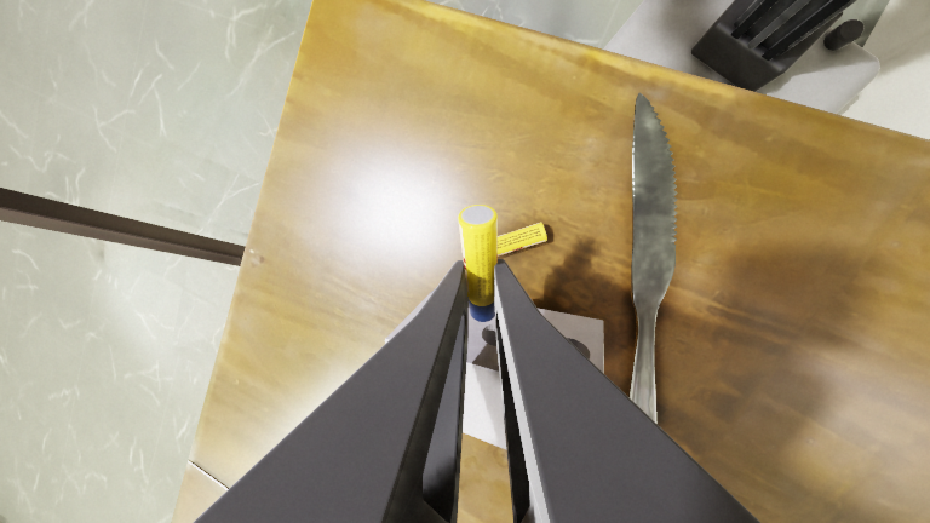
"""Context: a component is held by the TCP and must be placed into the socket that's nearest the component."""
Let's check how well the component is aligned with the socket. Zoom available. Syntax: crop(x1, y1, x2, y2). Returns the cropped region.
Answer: crop(380, 190, 560, 370)
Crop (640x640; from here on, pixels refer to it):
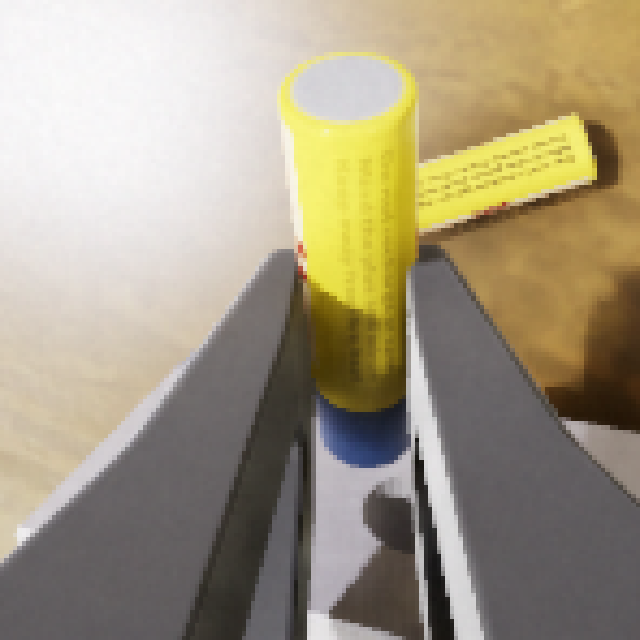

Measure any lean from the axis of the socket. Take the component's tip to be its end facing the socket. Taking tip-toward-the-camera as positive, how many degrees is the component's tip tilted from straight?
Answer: -19 degrees

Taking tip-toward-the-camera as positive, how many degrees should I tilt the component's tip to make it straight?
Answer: 19 degrees

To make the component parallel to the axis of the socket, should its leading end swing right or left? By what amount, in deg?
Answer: 0 degrees
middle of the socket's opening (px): (423,511)
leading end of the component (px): (368,433)
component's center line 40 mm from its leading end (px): (350,132)
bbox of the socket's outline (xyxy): [362, 472, 485, 554]
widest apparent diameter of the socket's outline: 123 px
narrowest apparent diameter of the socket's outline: 82 px
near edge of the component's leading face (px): (368,475)

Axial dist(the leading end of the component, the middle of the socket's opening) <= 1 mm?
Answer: no
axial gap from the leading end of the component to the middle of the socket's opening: 11.1 mm
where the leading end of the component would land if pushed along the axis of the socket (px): (371,515)
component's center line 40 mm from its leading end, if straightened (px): (353,57)
